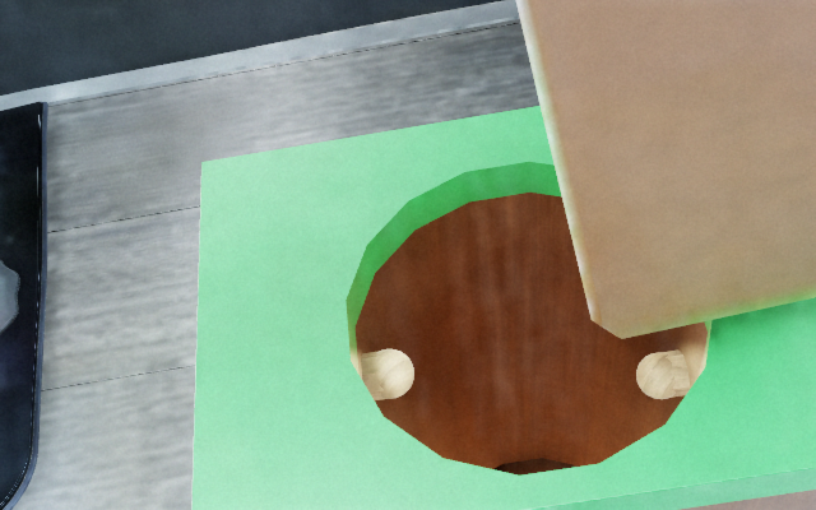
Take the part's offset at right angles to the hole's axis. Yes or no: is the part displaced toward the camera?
No
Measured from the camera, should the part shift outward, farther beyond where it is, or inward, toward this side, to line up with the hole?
Inward
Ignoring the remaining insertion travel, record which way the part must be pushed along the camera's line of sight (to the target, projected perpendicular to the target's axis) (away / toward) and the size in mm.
Toward, 12 mm
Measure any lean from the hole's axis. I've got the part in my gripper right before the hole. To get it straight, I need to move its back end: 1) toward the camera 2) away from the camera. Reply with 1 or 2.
2
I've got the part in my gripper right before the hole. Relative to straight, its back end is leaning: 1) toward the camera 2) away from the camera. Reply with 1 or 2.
1
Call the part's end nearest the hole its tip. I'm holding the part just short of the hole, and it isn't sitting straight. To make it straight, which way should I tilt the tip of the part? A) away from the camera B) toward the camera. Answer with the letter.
B
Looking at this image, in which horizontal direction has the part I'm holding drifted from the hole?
To the right.
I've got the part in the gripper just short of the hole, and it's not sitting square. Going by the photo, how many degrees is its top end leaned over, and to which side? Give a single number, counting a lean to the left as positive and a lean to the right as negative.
7°
